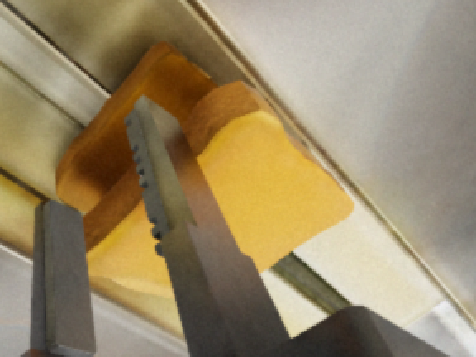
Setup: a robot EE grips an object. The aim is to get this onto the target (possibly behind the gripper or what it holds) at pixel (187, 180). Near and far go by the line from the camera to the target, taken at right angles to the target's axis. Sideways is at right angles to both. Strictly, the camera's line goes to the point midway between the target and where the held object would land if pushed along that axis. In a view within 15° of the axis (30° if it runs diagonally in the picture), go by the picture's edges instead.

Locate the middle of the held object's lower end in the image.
x=210, y=205

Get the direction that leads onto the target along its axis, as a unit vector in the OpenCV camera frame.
[-0.21, -0.58, 0.79]

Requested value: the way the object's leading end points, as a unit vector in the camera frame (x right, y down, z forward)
[-0.34, -0.76, 0.55]

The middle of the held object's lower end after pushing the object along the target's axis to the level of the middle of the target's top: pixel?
x=195, y=175

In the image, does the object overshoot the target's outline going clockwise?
Yes.

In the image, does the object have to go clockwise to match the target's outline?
No.

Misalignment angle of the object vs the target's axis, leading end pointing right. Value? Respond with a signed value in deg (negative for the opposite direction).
-1

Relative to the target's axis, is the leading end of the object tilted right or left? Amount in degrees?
Left, 1°

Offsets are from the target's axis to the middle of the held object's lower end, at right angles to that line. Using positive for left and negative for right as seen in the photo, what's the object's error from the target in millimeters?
-3.6 mm

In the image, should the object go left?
Yes

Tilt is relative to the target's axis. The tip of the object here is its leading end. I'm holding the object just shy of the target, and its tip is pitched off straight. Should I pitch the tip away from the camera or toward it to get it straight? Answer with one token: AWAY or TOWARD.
AWAY
